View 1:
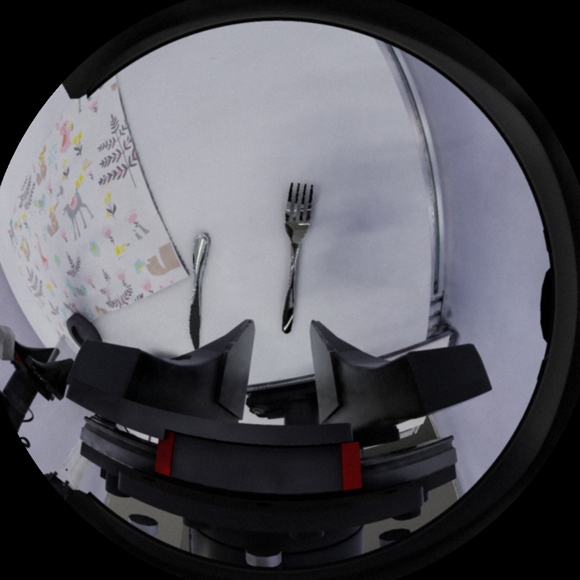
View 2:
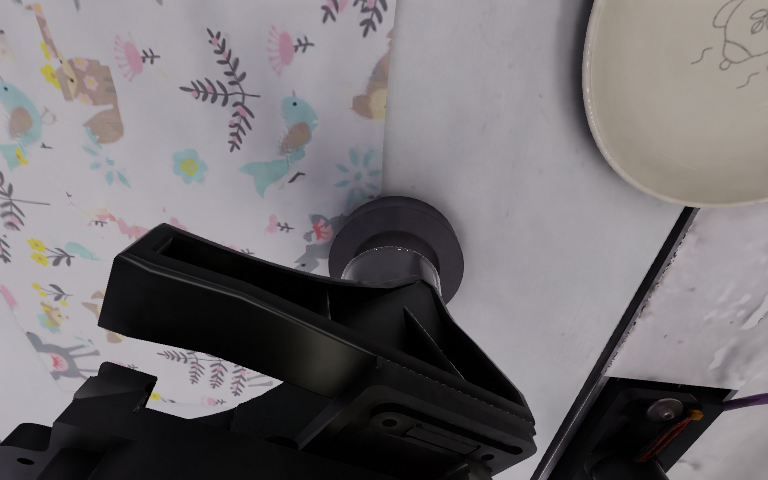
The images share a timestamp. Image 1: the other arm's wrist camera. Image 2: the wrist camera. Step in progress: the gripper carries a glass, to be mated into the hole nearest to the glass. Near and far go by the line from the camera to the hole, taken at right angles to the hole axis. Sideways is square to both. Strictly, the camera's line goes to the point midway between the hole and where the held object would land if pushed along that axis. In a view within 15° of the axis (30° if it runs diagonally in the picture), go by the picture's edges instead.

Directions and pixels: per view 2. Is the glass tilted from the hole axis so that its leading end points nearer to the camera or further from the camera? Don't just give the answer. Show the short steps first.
Leading end at [390, 286]
10 mm back along its center line: [390, 297]
If it were straight, that would be at [389, 295]
The difference has a component of 1.7 px further from the camera
At about 1.34 px/mm, that's 1.7 / 1.34 = 1.3 mm
Its tail end leans asin(1.3 / 10) = 7° that way, so its leading end points nearer to the camera
=> nearer

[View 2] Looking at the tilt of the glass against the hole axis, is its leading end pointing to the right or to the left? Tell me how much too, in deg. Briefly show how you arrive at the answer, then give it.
Leading end at [390, 286]
10 mm back along its center line: [390, 297]
If it were straight, that would be at [389, 295]
The difference has a component of 0.7 px to the right
At about 1.64 px/mm, that's 0.7 / 1.64 = 0.4 mm
Its tail end leans asin(0.4 / 10) = 2° that way, so its leading end points to the left
=> left, 2°

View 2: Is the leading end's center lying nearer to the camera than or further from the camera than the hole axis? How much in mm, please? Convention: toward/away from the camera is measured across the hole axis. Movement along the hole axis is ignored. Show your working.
View 2: leading end at [390, 286], hole at [395, 270]
View 1: leading end at [72, 346], hole at [80, 338]
Let g be the gap along the axis, d the offset away from view 2's camera, and s the offset to the right in view 2
s ≈ -3.0 mm
In view 2 it looks 10.1 mm out along the axis: 0.52 g + 0.85 d + 0.01 s = 10.1
In view 1 it looks 26.4 mm out along the axis: 0.93 g + 0.37 d + 0.04 s = 26.4
Solving: g = 31.4 mm, d = -7.3 mm
=> nearer, 7.3 mm
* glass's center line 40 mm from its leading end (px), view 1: [62, 359]
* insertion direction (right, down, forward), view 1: [0.00, -0.49, 0.87]
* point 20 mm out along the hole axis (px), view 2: [394, 286]
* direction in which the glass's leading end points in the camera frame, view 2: [0.02, -0.54, 0.84]
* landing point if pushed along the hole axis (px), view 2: [391, 261]
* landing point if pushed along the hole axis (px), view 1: [81, 336]
